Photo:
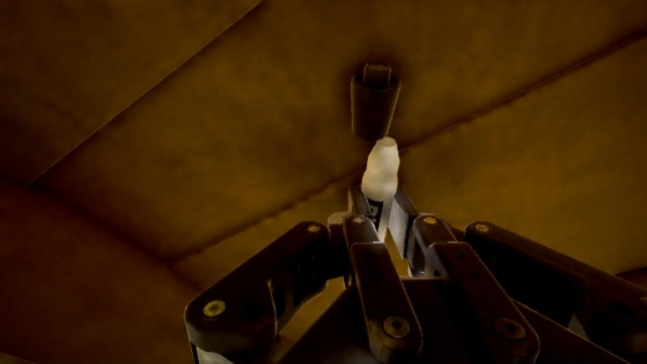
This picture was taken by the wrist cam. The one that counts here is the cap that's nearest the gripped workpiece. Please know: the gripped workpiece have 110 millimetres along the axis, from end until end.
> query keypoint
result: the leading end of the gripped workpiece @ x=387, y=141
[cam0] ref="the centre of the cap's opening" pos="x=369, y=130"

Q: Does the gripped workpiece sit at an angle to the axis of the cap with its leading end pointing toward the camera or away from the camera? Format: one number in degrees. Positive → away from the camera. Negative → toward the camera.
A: 0
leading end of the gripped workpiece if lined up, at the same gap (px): x=368, y=141
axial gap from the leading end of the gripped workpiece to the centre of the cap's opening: 5 mm
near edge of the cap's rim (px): x=368, y=140
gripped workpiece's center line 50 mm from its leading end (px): x=373, y=218
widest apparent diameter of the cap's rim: 34 px
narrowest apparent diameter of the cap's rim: 18 px
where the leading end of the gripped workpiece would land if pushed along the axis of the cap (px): x=388, y=131
